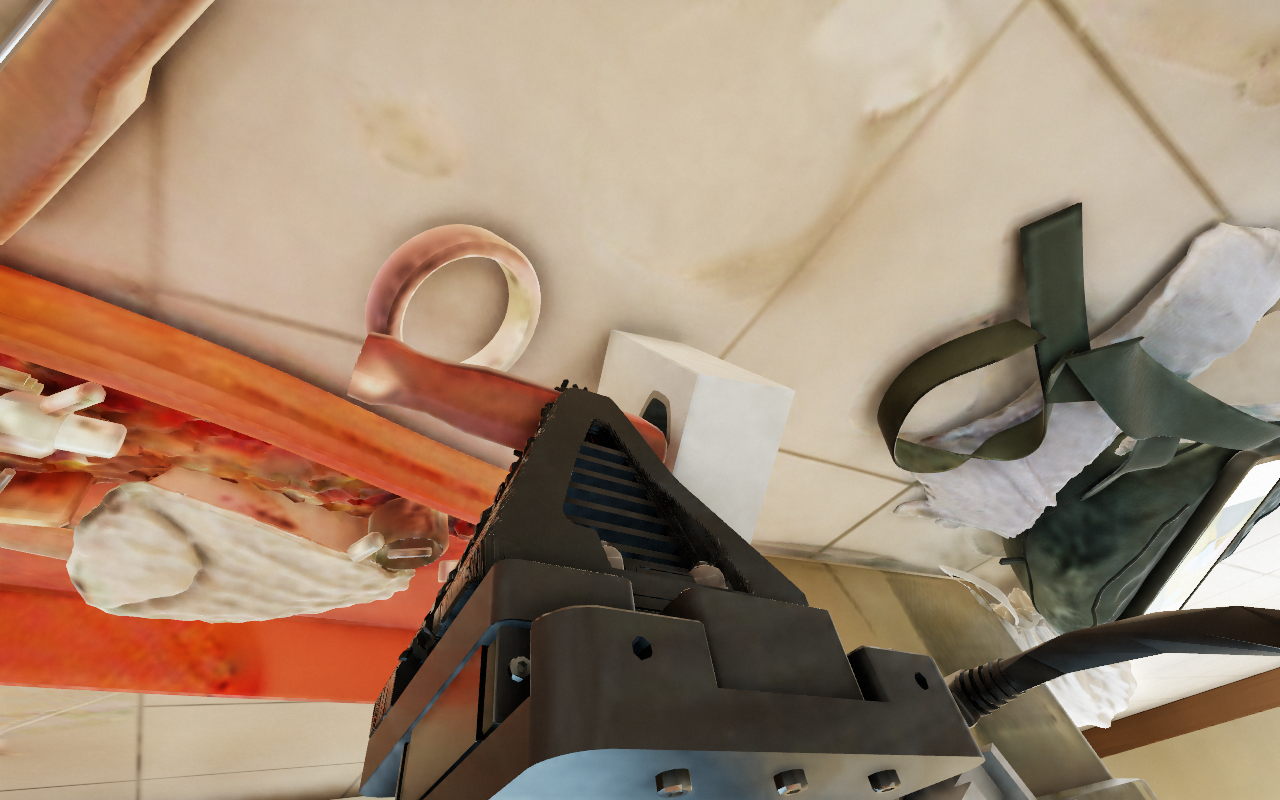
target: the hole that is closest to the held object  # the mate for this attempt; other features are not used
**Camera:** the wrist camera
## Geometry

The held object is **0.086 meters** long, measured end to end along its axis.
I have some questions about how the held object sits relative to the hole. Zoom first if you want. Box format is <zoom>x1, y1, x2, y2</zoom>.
<zoom>350, 300, 770, 720</zoom>
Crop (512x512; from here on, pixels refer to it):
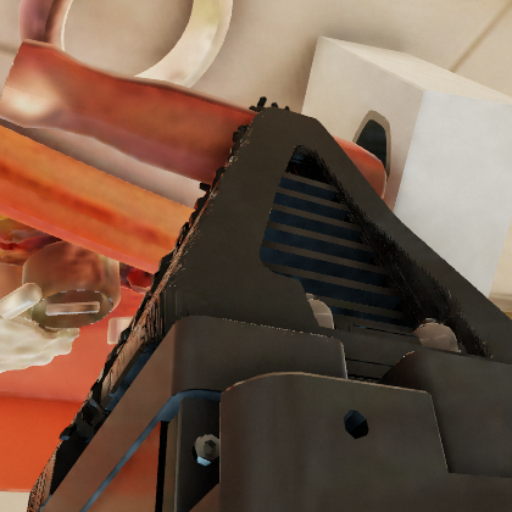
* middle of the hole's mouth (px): (369, 158)
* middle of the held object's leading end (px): (377, 190)
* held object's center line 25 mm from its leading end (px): (285, 162)
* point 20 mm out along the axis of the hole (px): (297, 149)
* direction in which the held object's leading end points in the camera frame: [0.87, 0.31, 0.39]
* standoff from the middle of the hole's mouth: 1.3 mm
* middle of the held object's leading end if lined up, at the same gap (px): (364, 158)
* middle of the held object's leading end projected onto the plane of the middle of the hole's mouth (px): (382, 191)
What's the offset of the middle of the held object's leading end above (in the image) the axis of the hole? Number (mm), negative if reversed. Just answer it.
-7.9
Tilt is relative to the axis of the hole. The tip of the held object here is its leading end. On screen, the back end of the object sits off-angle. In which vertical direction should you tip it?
Down
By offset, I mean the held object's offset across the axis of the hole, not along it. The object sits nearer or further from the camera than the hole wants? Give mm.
Nearer, 9.7 mm.
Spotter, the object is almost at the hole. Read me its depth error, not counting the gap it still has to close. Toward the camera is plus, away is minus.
+9.7 mm
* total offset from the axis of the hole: 12.5 mm
